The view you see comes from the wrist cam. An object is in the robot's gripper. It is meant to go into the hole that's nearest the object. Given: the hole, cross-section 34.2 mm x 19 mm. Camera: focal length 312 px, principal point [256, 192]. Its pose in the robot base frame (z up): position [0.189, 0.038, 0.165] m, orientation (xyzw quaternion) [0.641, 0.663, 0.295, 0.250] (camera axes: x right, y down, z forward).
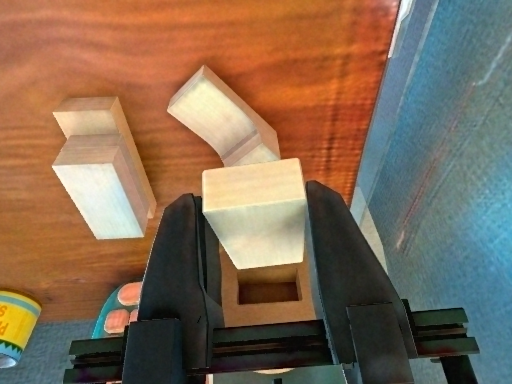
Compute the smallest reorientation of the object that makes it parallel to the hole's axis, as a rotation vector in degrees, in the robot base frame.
[1, -15, -5]
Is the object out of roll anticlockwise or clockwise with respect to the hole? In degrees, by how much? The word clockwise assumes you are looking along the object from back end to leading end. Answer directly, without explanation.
1° anticlockwise
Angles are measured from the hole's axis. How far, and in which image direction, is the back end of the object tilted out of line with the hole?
4° to the left
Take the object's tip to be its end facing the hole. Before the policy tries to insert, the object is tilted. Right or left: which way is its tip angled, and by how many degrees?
Right, 4 degrees
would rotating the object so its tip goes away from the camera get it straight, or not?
no
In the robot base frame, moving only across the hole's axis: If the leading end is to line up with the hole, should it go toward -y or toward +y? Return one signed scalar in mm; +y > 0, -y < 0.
0.0
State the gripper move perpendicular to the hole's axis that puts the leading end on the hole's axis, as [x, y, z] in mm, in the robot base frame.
[0.0, 0.0, -0.1]
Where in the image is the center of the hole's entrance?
[268, 285]
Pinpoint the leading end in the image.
[268, 250]
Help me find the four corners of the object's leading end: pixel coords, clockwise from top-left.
[235, 239], [298, 231], [303, 262], [237, 270]
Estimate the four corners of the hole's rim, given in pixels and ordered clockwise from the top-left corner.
[236, 272], [297, 268], [303, 300], [236, 305]
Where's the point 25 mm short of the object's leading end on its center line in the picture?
[263, 230]
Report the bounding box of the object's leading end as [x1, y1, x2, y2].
[235, 231, 303, 270]
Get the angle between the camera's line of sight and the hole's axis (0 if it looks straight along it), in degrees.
28
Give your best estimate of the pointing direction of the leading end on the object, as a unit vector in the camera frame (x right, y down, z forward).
[0.11, 0.48, 0.87]
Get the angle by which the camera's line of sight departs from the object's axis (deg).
19
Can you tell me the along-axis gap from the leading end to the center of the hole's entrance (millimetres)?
33.6
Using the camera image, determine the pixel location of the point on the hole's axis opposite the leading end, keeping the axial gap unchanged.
[268, 250]
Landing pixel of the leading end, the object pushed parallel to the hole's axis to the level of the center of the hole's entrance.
[268, 285]
